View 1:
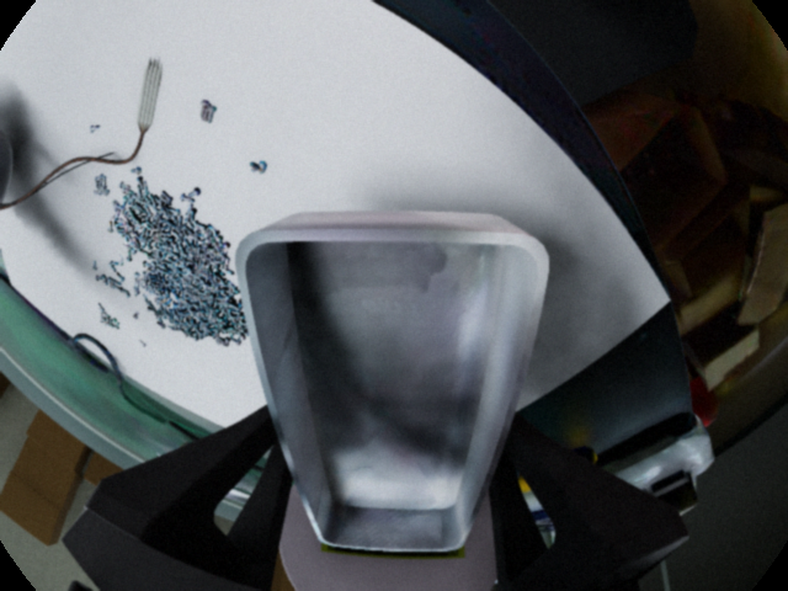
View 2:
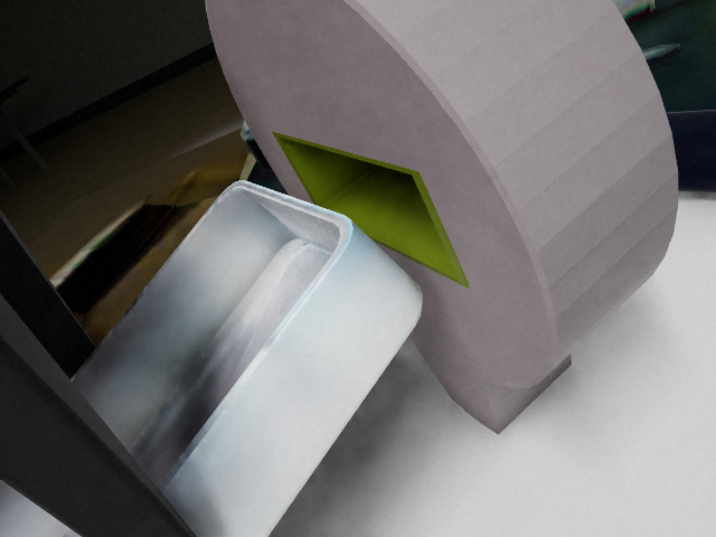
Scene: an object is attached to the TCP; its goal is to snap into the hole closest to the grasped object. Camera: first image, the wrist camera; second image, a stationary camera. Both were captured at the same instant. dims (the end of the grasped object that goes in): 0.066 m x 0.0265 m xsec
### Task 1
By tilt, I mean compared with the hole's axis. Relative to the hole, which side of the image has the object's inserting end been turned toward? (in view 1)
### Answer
Right

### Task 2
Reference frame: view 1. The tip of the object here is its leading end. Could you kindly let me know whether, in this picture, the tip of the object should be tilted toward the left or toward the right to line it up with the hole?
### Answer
The tip should be tilted toward the left.

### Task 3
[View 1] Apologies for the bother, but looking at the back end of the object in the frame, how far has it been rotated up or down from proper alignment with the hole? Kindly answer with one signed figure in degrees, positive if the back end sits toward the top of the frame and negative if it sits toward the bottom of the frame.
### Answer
+16°

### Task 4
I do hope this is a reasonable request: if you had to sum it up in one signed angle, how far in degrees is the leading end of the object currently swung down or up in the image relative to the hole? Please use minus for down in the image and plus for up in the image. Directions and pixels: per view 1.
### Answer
-16°

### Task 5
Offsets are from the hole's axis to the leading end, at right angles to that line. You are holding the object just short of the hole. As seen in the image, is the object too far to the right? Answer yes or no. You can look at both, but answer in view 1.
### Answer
No

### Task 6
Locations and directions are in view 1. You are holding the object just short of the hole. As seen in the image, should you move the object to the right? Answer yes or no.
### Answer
Yes
